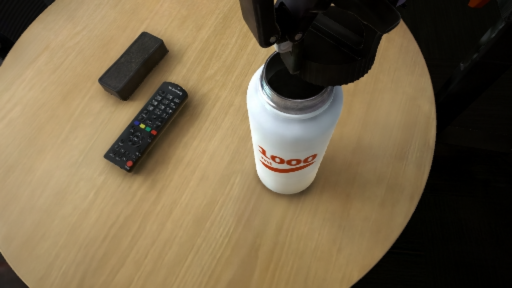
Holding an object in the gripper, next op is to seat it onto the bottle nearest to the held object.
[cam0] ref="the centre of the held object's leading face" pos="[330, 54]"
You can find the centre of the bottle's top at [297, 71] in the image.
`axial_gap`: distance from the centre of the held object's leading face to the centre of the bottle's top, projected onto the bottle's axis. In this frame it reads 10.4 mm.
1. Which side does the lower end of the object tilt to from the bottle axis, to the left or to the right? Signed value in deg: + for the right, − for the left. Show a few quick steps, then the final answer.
Lower end at [330, 54]
30 mm back along its center line: [333, 23]
If it were straight, that would be at [337, 27]
The difference has a component of 4.2 px to the left
At about 1.41 px/mm, that's 4.2 / 1.41 = 3.0 mm
Its back end leans asin(3.0 / 30) = 6° that way, so its lower end points to the right
So: 6
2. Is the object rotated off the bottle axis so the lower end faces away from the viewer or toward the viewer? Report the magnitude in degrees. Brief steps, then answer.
If it were straight, the object would be seen about 40° from end-on
It's seen about 48° from end-on
Its back end leans 48 - 40 = 8° away from the viewer, so its lower end points toward the viewer
So: toward, 8 degrees
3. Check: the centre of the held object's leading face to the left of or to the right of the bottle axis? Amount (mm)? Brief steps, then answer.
Lower end at [330, 54], bottle at [297, 71]
Gap along the axis ≈ 10.4 mm
Pushed straight on, it lands at [328, 63]
Its miss has a component of 28.6 px to the right
Scale that way ≈ 1.21 px/mm
Offset = 28.6 / 1.21 = 23.6 mm
So: right, 23.6 mm
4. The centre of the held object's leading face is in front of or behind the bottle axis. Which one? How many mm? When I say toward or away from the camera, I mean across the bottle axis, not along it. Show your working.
Lower end at [330, 54], bottle at [297, 71]
Gap along the axis ≈ 10.4 mm
Pushed straight on, it lands at [328, 63]
Its miss has a component of 13.2 px away from the viewer
Scale that way ≈ 0.98 px/mm
Offset = 13.2 / 0.98 = 13.5 mm
So: behind, 13.5 mm
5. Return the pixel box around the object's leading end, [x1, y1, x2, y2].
[287, 26, 374, 87]
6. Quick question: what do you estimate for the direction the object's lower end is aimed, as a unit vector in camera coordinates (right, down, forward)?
[0.12, 0.53, 0.84]
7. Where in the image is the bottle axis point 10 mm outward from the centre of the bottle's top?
[298, 64]
